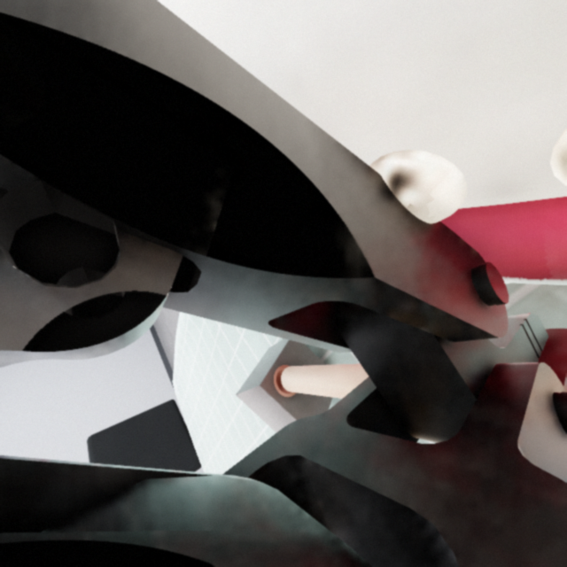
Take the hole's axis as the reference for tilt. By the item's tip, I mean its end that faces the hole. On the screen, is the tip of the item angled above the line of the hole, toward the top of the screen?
Yes
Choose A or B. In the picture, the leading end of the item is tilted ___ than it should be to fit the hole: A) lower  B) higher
B
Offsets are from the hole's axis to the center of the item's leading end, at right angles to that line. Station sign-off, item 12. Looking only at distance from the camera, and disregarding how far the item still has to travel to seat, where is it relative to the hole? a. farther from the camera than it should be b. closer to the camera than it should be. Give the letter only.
b
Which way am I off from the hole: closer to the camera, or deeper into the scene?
Closer to the camera.
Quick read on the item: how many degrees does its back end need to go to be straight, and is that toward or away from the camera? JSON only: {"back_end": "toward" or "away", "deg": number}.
{"back_end": "away", "deg": 4}
